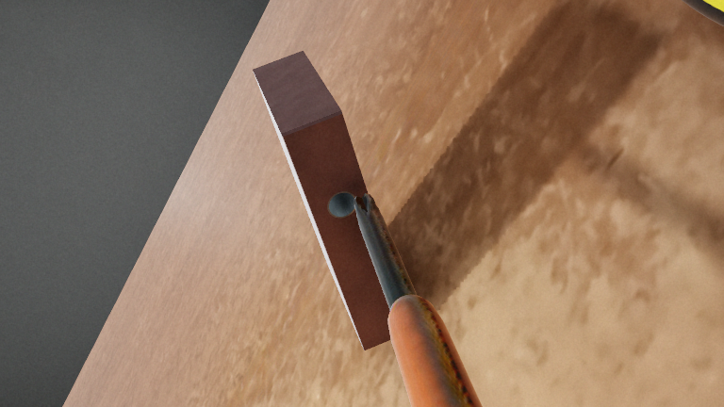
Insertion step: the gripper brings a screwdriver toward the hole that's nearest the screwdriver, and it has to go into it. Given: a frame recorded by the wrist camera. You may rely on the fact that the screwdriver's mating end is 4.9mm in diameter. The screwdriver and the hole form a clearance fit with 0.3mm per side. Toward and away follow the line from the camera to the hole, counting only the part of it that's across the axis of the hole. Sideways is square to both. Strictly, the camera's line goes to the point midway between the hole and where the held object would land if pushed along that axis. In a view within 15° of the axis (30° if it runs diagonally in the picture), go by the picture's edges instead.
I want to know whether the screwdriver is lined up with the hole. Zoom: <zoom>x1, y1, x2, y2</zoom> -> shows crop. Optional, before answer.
<zoom>280, 130, 440, 290</zoom>
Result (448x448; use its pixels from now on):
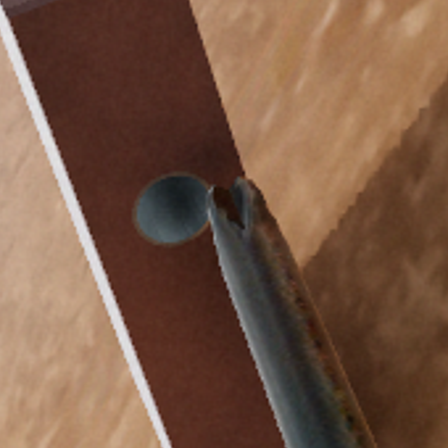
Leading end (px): (230, 194)
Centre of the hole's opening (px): (174, 209)
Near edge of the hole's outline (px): (158, 181)
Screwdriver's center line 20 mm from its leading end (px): (290, 344)
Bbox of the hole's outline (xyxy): [137, 176, 210, 242]
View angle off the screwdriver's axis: 30.0°
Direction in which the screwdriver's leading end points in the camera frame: [-0.19, -0.47, 0.86]
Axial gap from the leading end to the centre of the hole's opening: 2 mm
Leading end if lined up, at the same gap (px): (181, 224)
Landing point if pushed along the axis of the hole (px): (222, 180)

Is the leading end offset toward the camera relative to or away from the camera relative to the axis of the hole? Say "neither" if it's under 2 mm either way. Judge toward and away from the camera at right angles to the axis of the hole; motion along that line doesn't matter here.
neither

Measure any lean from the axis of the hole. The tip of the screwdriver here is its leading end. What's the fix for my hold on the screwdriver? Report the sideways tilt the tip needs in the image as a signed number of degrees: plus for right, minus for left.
-3.8°

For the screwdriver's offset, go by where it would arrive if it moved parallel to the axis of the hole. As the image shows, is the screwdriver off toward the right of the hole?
Yes

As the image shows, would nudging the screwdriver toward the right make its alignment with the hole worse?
Yes

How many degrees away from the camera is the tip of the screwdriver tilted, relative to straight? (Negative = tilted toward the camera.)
5.1°
